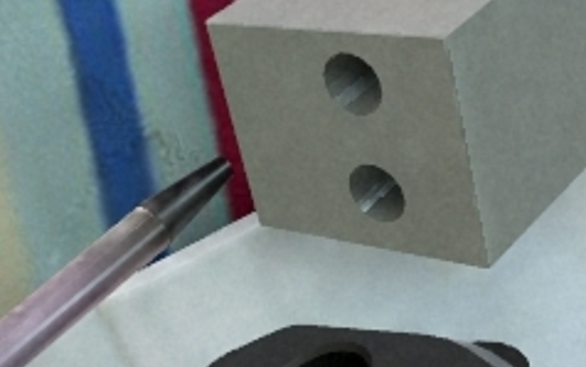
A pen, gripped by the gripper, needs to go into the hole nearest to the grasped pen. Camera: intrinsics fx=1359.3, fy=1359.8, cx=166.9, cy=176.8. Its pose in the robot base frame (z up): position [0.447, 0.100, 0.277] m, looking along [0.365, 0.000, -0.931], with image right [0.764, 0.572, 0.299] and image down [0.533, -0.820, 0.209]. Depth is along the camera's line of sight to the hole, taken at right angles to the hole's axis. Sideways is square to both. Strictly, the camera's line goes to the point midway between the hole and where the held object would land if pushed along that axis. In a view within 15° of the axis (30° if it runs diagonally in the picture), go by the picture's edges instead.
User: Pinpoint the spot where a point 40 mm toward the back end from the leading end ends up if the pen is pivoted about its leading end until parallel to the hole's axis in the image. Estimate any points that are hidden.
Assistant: x=51, y=300
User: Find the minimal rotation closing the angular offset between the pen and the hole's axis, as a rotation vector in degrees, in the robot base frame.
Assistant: [-10, 2, -6]
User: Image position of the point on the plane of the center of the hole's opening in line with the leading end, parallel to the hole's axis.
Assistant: x=327, y=86
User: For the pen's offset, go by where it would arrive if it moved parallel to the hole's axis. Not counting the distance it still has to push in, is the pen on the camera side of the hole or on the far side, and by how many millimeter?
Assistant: On the far side, 5 mm.
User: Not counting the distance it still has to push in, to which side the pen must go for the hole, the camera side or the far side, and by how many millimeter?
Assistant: To the camera side, 5 mm.
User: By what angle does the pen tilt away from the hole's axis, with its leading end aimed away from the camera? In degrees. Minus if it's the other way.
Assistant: -11
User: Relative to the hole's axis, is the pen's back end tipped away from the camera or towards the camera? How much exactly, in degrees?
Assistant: away, 11 degrees
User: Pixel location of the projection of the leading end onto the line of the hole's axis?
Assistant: x=254, y=162
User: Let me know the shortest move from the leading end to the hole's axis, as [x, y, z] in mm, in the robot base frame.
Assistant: [1.3, 2.2, 4.8]
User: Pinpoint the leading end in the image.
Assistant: x=228, y=162
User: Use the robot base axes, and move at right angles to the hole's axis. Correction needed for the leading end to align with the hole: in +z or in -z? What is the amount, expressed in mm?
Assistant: +z, 5 mm
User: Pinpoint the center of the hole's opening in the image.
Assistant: x=352, y=84
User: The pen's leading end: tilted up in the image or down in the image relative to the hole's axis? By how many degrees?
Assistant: up, 2 degrees
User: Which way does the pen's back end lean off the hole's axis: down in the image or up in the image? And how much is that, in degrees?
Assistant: down, 2 degrees
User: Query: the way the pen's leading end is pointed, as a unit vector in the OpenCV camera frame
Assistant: [0.70, -0.57, 0.42]
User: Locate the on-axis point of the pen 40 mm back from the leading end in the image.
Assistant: x=39, y=320
